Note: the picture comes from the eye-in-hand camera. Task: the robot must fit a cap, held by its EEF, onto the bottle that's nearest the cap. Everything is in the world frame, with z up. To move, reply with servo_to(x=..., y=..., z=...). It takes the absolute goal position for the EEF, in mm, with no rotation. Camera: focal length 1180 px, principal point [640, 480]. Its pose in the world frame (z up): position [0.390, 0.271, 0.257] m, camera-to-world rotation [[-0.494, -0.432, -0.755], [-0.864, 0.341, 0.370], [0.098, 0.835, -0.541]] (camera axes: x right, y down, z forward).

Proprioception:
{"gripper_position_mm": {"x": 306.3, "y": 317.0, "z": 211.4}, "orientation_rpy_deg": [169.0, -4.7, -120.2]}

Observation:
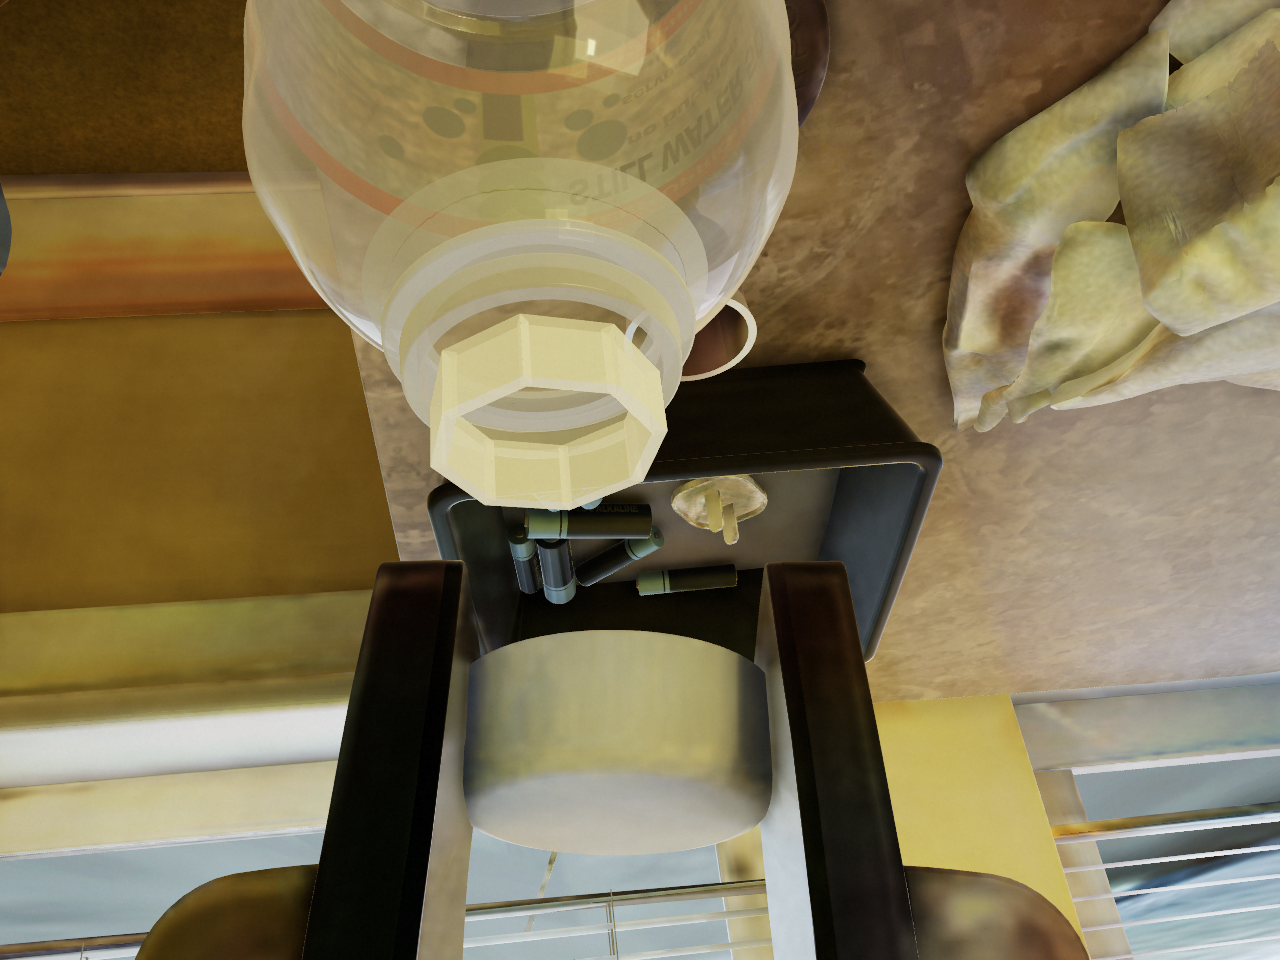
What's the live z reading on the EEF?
211.4

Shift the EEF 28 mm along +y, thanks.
servo_to(x=306.3, y=345.0, z=211.4)

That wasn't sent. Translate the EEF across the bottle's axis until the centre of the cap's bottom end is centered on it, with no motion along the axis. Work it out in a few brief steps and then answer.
Now at {"x": 306.3, "y": 317.0, "z": 211.4}
Move by {"x": 6.7, "y": 1.0, "z": 0.0}
x: 306.3 + 6.7 = 313.0
y: 317.0 + 1.0 = 318.0
z: 211.4 + 0.0 = 211.4
Final answer: servo_to(x=313.0, y=318.0, z=211.4)
